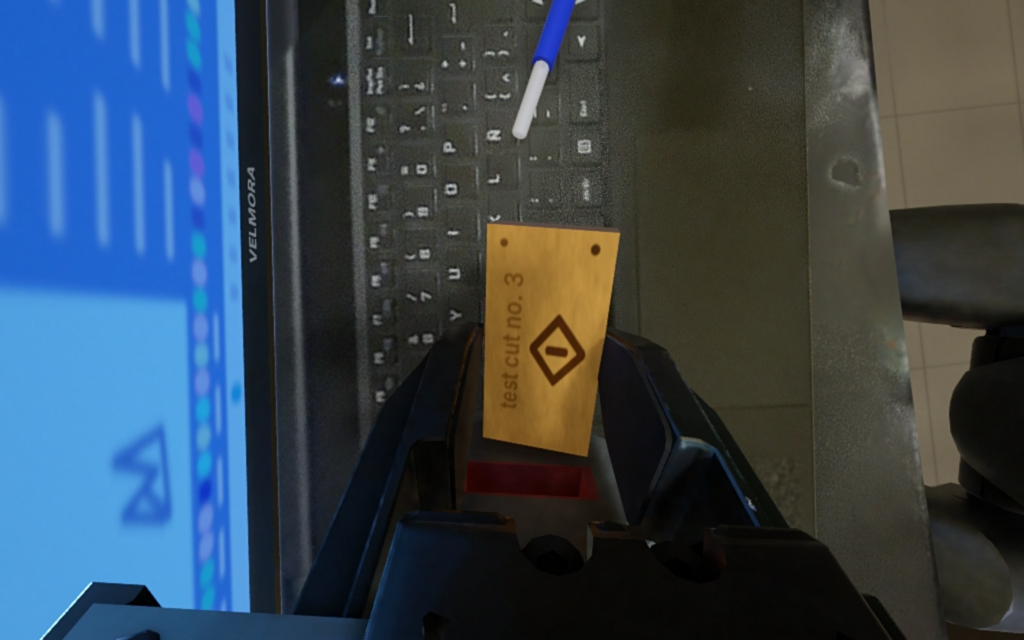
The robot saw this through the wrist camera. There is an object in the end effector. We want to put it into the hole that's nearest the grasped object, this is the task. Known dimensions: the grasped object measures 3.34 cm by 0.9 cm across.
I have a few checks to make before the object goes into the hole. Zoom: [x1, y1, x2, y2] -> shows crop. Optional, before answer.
[320, 240, 710, 630]
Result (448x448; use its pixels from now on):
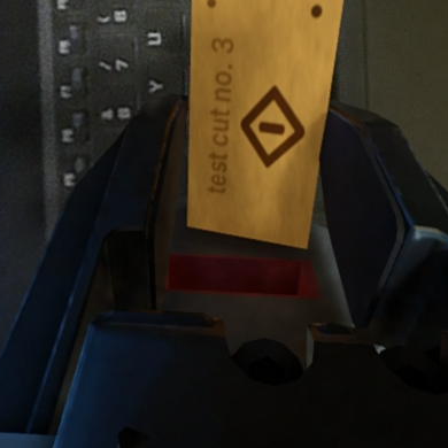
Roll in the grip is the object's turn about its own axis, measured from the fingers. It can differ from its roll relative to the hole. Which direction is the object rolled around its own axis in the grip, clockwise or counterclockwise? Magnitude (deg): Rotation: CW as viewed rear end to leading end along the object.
clockwise, 11°
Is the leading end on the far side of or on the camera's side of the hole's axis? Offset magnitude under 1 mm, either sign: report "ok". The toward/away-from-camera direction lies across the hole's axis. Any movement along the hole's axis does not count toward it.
far side
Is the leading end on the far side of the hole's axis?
yes
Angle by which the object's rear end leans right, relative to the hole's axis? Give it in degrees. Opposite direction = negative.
-1
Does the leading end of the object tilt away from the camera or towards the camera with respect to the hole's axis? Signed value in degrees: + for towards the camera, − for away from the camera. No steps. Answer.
-1
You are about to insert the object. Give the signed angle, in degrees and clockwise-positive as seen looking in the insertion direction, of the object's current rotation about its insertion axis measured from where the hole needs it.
+11°
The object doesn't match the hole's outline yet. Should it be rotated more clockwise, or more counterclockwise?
It should be rotated more counterclockwise.
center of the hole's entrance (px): (236, 274)
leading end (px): (248, 227)
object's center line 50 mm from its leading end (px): (262, 60)
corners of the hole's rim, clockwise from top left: (169, 255), (302, 262), (309, 296), (163, 288)
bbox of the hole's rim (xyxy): [163, 255, 309, 296]
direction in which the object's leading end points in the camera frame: [-0.04, 0.93, 0.37]
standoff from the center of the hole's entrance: 3.3 mm
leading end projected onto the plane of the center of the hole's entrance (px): (247, 236)
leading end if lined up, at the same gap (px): (237, 264)
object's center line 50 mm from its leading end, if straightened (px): (264, 59)
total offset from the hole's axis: 15.0 mm
